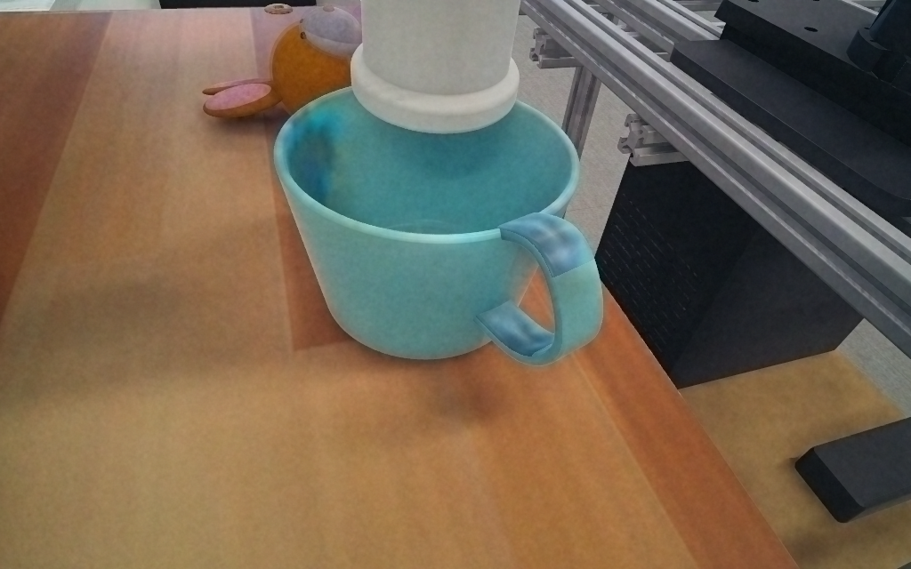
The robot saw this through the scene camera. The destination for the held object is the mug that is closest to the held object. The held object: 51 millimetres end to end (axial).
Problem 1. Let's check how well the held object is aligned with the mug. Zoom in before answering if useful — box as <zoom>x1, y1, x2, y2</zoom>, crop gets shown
<zoom>140, 0, 620, 480</zoom>
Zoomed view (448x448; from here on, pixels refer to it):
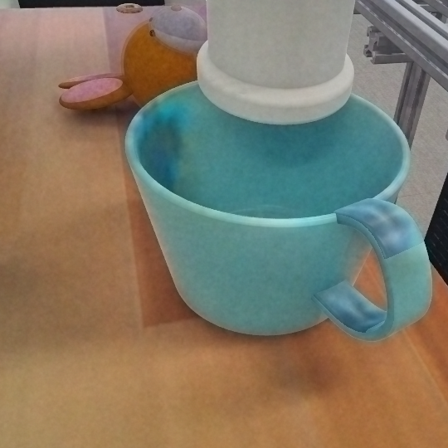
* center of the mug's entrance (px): [271, 133]
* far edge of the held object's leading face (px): [277, 47]
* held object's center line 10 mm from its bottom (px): [278, 31]
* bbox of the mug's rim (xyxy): [135, 75, 403, 216]
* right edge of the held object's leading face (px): [350, 89]
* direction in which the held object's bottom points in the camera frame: [-0.09, 0.65, 0.75]
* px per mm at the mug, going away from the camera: 2.4
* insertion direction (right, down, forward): [-0.08, 0.71, 0.70]
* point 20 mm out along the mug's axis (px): [276, 34]
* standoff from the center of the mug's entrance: 10.9 mm
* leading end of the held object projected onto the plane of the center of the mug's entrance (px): [272, 133]
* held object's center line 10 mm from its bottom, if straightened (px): [278, 29]
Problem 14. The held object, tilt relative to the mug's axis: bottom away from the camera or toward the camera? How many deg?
5 degrees away
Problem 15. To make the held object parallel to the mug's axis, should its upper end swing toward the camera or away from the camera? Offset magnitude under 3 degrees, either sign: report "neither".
away
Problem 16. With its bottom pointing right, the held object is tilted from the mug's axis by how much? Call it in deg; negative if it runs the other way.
-1
